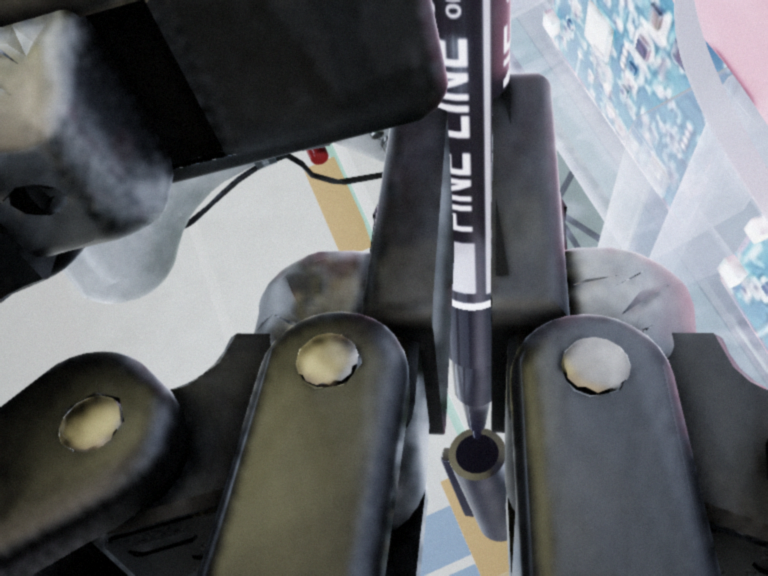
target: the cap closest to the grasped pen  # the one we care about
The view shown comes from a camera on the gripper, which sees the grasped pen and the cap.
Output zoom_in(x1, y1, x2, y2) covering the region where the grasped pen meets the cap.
zoom_in(370, 300, 540, 470)
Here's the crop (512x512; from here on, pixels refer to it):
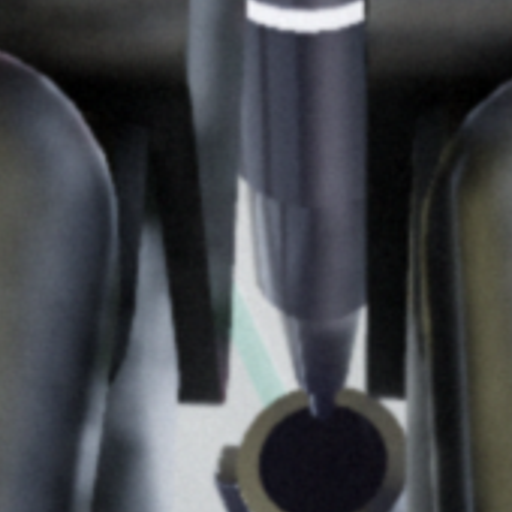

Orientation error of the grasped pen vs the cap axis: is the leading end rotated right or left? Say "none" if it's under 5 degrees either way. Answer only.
left

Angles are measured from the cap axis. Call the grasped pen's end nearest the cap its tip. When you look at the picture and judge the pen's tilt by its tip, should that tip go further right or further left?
The tip should go further right.

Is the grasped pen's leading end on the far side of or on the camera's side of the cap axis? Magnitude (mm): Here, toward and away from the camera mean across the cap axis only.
1 mm to the far side

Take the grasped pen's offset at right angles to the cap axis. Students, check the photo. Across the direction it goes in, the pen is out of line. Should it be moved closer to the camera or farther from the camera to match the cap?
Closer

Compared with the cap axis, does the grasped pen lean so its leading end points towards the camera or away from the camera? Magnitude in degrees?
3 degrees towards

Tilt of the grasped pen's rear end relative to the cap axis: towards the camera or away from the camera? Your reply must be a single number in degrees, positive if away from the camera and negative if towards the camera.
3

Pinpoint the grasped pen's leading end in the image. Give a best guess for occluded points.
(322, 416)

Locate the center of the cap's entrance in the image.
(322, 462)

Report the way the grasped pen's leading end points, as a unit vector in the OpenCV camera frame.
[0.11, 0.71, 0.70]

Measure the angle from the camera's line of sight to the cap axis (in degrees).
28

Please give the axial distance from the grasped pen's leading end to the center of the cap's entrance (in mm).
3

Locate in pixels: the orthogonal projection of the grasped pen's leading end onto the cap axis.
(315, 440)

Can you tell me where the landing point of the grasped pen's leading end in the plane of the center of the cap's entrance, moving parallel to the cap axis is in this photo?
(329, 438)
